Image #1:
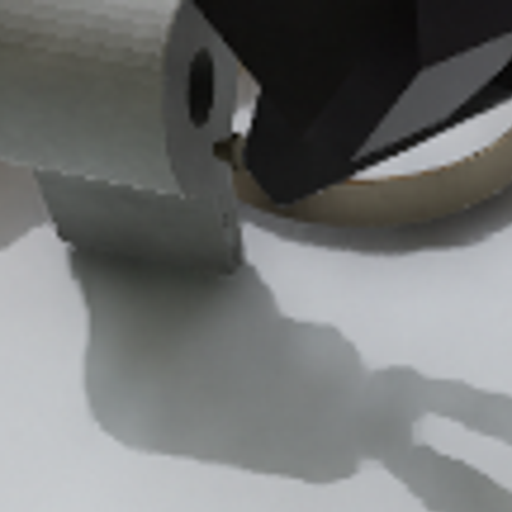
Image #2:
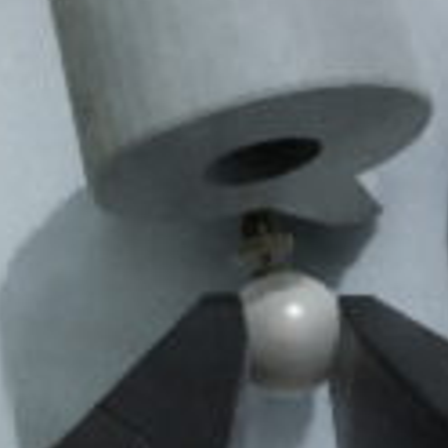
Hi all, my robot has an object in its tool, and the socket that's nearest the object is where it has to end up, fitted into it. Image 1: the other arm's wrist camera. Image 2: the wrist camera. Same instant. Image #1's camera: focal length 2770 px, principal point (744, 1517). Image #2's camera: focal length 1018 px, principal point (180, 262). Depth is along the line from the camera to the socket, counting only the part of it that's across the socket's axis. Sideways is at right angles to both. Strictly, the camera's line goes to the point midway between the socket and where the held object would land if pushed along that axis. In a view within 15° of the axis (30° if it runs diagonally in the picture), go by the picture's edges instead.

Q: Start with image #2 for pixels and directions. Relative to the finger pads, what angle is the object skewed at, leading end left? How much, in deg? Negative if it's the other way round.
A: 14
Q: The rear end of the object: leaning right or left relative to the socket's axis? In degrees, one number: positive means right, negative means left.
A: 1
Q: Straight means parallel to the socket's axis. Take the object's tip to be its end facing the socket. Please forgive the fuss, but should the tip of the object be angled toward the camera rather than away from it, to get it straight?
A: Yes
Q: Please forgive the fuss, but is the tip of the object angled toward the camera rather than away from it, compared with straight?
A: No
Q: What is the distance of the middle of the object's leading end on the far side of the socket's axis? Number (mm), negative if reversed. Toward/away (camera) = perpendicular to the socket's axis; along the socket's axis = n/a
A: 9.4
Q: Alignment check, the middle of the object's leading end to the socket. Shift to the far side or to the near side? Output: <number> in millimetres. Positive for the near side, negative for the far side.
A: 9.4
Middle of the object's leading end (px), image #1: (214, 149)
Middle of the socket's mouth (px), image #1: (201, 88)
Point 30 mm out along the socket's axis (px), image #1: (364, 118)
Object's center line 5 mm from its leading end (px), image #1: (240, 152)
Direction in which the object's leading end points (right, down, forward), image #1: [-0.97, -0.17, 0.15]
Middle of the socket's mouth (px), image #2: (261, 162)
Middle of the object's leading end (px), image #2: (253, 212)
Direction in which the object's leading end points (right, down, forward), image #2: [-0.23, -0.93, 0.30]
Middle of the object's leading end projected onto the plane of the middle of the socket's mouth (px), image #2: (248, 192)
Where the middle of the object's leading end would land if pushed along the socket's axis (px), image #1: (201, 147)
